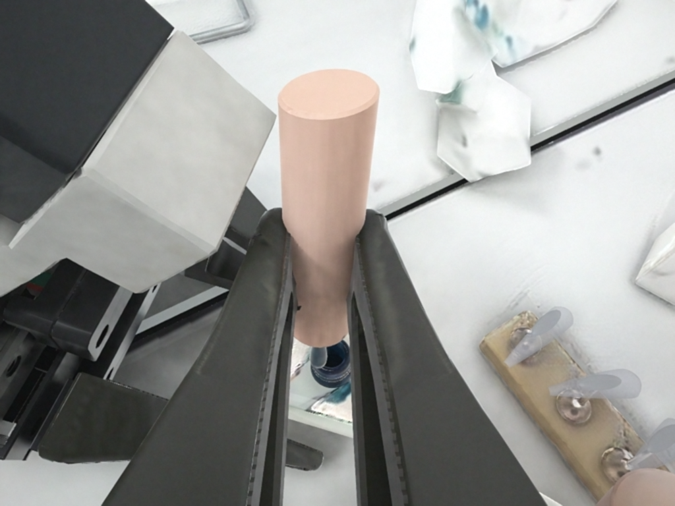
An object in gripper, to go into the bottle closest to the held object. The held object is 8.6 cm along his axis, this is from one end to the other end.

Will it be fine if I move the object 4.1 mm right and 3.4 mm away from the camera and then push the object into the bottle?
No. Swing the object's rear end 4.3° left and 7.5° toward the camera, pivoting on its bottom. Then make that move, and push it straight in.
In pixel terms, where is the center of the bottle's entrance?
(331, 353)
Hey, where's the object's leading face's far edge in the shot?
(317, 355)
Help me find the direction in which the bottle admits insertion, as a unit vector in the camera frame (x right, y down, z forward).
[0.01, 0.49, 0.87]
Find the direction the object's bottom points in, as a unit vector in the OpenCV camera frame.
[-0.05, 0.61, 0.79]
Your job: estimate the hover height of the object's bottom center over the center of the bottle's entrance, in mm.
4.7 mm
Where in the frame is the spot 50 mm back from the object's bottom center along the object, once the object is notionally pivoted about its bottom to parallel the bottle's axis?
(305, 284)
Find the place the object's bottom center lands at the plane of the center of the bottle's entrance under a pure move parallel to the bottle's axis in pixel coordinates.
(318, 367)
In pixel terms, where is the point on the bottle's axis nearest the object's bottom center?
(331, 348)
